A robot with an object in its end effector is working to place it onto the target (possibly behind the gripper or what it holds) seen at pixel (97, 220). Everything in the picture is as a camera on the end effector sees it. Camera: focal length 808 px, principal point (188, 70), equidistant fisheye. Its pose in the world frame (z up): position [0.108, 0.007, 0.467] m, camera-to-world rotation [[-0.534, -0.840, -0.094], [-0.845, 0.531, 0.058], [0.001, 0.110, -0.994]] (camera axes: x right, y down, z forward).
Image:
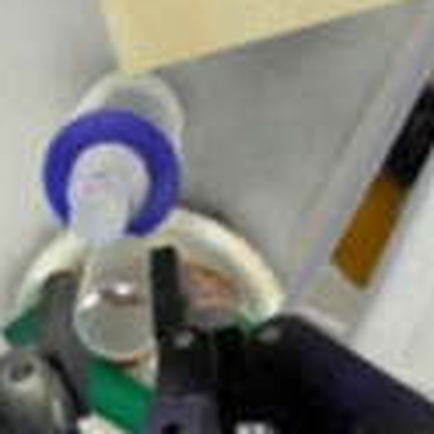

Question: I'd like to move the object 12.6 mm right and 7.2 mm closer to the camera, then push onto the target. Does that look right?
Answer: No. That move goes the wrong way. Shift the object 12.6 mm left and 7.2 mm closer to the camera. Then slide it straight on.
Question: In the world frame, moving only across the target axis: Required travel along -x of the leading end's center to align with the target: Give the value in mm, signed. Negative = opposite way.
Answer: -14.2
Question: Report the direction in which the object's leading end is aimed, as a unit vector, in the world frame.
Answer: [0.02, -0.02, -1.00]
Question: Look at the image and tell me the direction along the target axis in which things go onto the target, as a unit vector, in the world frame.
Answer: [0.00, 0.00, -1.00]
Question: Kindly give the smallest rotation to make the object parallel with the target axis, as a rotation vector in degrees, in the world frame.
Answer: [1, 1, 0]
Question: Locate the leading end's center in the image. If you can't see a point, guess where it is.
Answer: (127, 273)
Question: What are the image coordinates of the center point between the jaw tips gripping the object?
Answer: (121, 289)
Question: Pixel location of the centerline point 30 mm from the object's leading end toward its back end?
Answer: (118, 318)
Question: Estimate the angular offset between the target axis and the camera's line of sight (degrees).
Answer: 18 degrees
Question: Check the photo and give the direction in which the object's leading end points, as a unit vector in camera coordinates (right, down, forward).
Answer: [0.00, -0.14, 0.99]
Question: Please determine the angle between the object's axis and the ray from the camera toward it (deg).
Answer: 23 degrees
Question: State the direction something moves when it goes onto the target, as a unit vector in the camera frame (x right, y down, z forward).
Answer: [0.00, -0.11, 0.99]
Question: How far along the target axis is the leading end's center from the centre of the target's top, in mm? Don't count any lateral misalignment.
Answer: Unclear from this far: about 6 to 31 mm. A closer look would settle it.
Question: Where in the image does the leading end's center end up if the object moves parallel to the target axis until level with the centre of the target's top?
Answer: (131, 253)
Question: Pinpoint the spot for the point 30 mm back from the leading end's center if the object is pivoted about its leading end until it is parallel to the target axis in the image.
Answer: (118, 315)
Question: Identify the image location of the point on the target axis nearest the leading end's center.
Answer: (90, 238)
